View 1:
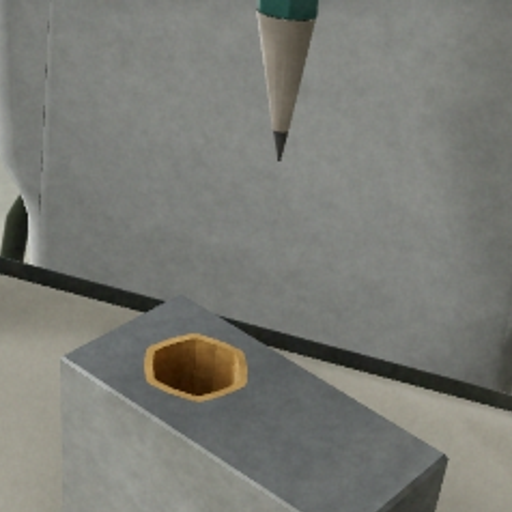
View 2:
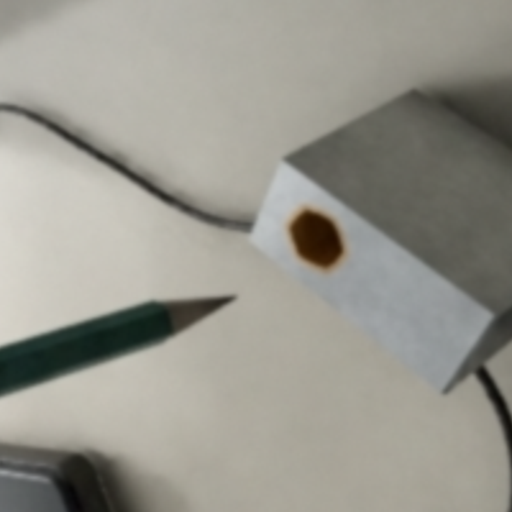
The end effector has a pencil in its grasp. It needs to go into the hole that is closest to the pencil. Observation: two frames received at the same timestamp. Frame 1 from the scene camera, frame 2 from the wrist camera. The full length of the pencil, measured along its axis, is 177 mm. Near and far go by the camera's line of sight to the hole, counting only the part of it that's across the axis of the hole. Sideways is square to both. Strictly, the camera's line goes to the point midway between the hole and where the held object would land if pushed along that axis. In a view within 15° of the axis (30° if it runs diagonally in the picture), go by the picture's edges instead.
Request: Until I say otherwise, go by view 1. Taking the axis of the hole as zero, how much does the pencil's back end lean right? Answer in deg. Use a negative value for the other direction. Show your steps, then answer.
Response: Leading end at [279, 161]
10 mm back along its center line: [283, 81]
If it were straight, that would be at [287, 87]
The difference has a component of 4.4 px left
At about 8.5 px/mm, that's 4.4 / 8.5 = 0.5 mm
Its back end leans asin(0.5 / 10) = 3° that way, so its leading end points right
Answer: -3

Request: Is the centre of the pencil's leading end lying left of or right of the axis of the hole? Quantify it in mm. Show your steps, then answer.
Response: Leading end at [279, 161], hole at [196, 366]
Gap along the axis ≈ 32.2 mm
Pushed straight in, it lands at [256, 362]
Its miss has a component of 59.4 px right
Scale that way ≈ 7.32 px/mm
Offset = 59.4 / 7.32 = 8.1 mm
Answer: Right, 8.1 mm

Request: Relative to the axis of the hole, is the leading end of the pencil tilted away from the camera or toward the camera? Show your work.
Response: If it were straight, the pencil would be seen about 61° from end-on
It's seen about 71° from end-on
Its back end leans 71 - 61 = 10° away from the camera, so its leading end points toward the camera
Answer: Toward

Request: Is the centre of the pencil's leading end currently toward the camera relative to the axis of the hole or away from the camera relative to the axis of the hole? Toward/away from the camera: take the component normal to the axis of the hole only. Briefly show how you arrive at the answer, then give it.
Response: View 1: leading end at [279, 161], hole at [196, 366]
View 2: leading end at [237, 296], hole at [315, 239]
Let g be the gap along the axis, d the offset away from view 1's camera, and s the offset to the right in view 1
s ≈ 8.1 mm
In view 1 it looks 26.3 mm out along the axis: 0.78 g + 0.63 d - 0.02 s = 26.3
In view 2 it looks 1.5 mm across the axis (down is positive): -0.9 d + 0.43 s = 1.5
Solving: g = 32.1 mm, d = 2.2 mm
Answer: Away
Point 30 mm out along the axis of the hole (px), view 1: [210, 176]
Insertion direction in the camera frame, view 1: [-0.21, 0.75, 0.62]
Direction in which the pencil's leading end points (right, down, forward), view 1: [-0.14, 0.86, 0.49]
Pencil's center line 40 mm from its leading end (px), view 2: [52, 355]
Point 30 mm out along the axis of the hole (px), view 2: [215, 300]
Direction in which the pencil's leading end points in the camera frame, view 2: [0.84, -0.20, 0.50]
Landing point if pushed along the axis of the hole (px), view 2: [347, 228]
